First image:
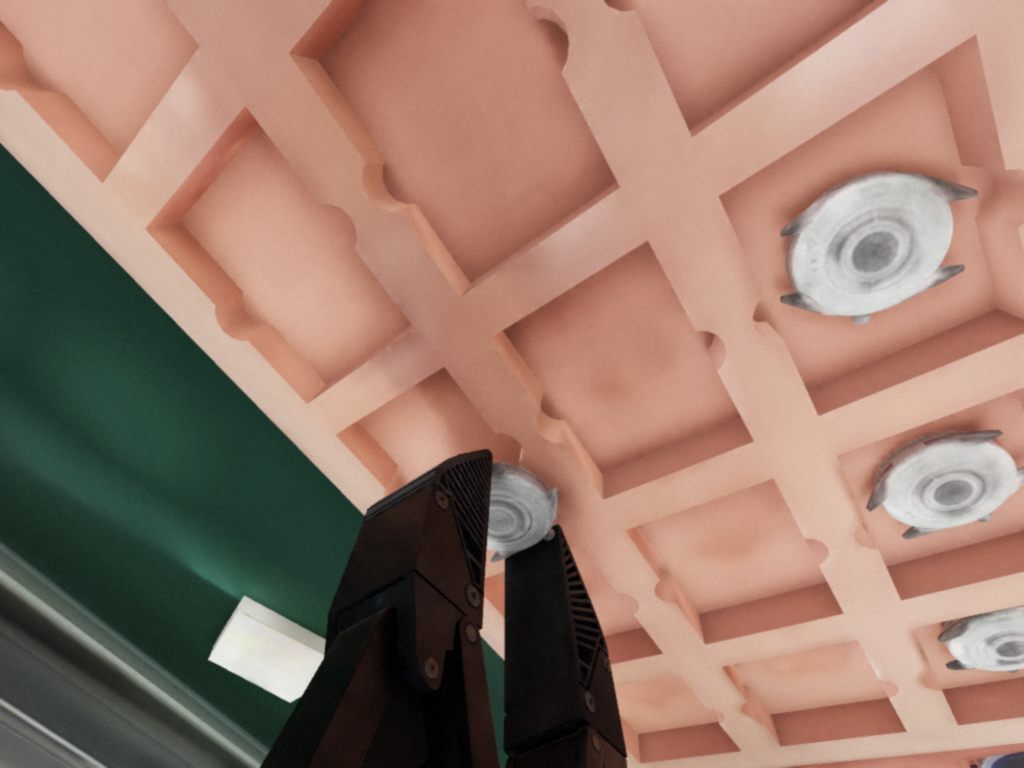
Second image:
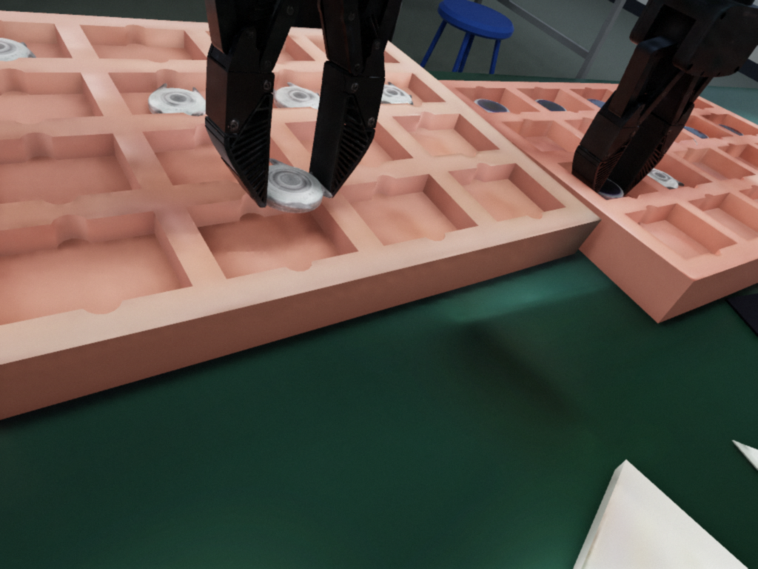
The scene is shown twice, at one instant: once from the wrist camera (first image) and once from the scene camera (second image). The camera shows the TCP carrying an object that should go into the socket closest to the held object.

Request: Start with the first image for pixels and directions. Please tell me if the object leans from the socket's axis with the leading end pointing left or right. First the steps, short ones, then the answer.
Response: Leading end at (501, 500)
10 mm back along its center line: (498, 519)
If it were straight, that would be at (497, 519)
The difference has a component of 1.2 px right
At about 2.64 px/mm, that's 1.2 / 2.64 = 0.5 mm
Its rear end leans asin(0.5 / 10) = 3° that way, so its leading end points left
=> left

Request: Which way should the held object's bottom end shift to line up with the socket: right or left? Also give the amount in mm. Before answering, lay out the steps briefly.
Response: Leading end at (501, 500), socket at (448, 474)
Gap along the axis ≈ 9.7 mm
Pushed straight in, it lands at (505, 484)
Its miss has a component of 57.9 px right
Scale that way ≈ 2.4 px/mm
Offset = 57.9 / 2.4 = 24.1 mm
=> left, 24.1 mm

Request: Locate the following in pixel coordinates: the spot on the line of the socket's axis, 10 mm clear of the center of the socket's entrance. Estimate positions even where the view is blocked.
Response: (441, 490)

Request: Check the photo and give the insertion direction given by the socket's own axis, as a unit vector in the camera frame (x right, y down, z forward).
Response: [0.14, -0.48, 0.87]

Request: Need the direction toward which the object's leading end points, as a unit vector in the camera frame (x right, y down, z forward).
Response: [0.10, -0.51, 0.86]

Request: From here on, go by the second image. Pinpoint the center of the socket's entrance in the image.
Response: (273, 230)

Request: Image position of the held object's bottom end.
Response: (287, 194)

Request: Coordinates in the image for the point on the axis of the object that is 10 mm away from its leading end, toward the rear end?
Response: (290, 180)

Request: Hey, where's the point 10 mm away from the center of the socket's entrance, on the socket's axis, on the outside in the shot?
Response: (275, 216)

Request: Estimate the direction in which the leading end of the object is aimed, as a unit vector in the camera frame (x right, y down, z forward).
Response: [-0.28, 0.72, 0.63]

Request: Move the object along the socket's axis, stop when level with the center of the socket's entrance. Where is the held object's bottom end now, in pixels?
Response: (285, 207)

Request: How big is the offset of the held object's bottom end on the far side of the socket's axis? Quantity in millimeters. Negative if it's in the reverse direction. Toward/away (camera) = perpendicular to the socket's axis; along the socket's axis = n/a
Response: 24.0

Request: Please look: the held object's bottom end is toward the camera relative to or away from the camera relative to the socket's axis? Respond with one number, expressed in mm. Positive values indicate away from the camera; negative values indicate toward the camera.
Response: 24.0
